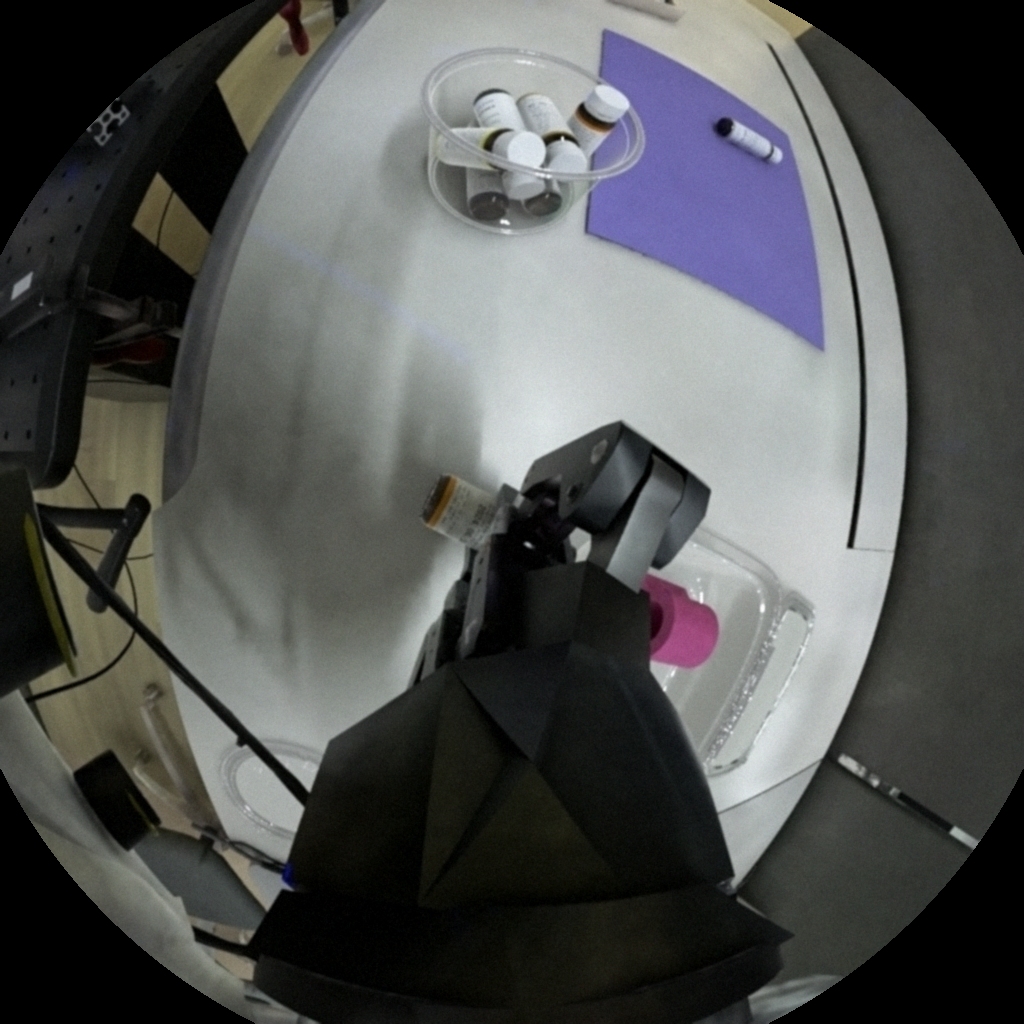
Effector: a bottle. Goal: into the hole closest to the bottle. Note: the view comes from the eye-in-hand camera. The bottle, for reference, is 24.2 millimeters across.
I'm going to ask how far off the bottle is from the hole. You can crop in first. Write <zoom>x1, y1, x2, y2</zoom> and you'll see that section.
<zoom>360, 360, 830, 830</zoom>
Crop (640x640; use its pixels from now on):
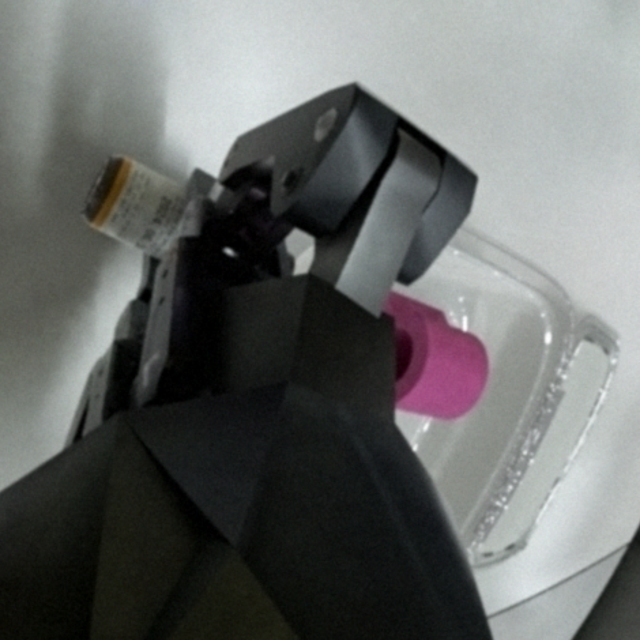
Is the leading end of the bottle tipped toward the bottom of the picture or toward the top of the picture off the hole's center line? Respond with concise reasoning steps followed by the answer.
Leading end at x=279, y=276
50 mm back along its center line: x=151, y=213
If it were straight, that would be at x=145, y=224
The difference has a component of 12.9 px toward the top of the picture
At about 3.14 px/mm, that's 12.9 / 3.14 = 4.1 mm
Its tail end leans asin(4.1 / 50) = 5° that way, so its leading end points toward the bottom of the picture
Answer: down
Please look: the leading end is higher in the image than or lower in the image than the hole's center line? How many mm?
14.5 mm higher
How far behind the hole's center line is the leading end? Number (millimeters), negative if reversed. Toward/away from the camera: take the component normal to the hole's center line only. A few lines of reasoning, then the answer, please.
Leading end at x=279, y=276, hole at x=392, y=356
Gap along the axis ≈ 69.4 mm
Pushed straight in, it lands at x=420, y=329
Its miss has a component of 17.5 px toward the viewer
Scale that way ≈ 1.54 px/mm
Offset = 17.5 / 1.54 = 11.4 mm
Answer: -11.4
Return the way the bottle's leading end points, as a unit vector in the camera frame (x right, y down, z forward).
[0.85, 0.44, 0.27]
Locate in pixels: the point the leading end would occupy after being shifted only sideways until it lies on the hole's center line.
x=252, y=310
